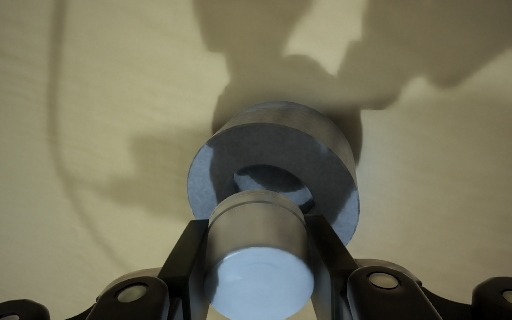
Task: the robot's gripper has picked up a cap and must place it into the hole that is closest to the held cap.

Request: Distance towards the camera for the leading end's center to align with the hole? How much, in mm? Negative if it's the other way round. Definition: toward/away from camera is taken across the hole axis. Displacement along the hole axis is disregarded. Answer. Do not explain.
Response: 0.4
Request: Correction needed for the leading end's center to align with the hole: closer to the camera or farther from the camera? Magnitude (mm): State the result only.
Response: closer, 0.4 mm
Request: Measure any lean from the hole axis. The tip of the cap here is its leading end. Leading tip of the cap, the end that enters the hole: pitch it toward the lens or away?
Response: Toward the lens
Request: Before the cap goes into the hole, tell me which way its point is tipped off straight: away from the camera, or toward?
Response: Away
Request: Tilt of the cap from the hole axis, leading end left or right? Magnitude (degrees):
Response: left, 15°
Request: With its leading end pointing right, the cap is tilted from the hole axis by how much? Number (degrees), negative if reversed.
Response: -15
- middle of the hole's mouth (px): [266, 207]
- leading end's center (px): [257, 230]
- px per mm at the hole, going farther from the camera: 2.1
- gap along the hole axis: 13.2 mm
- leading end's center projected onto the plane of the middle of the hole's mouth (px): [265, 207]
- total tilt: 16°
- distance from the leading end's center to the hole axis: 0.4 mm
